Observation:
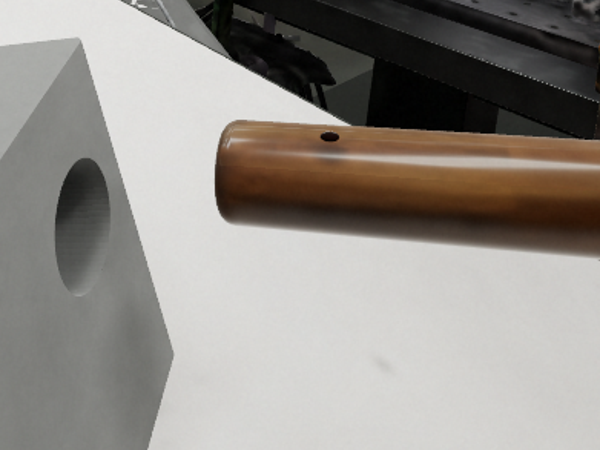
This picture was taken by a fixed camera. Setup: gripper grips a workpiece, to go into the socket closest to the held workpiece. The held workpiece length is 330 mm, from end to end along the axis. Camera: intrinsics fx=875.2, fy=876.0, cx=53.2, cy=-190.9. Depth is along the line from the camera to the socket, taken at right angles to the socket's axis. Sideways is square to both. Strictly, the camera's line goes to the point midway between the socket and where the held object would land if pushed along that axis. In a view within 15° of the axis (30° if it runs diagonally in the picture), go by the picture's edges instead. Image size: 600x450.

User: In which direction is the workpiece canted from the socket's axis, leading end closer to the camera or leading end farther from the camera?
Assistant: closer
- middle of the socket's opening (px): (84, 223)
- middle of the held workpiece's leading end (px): (220, 169)
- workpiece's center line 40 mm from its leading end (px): (539, 194)
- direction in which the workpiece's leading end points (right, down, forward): [-0.92, 0.08, 0.38]
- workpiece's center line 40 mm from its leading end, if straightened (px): (534, 156)
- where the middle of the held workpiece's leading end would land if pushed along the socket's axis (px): (76, 175)
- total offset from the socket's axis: 7.0 mm
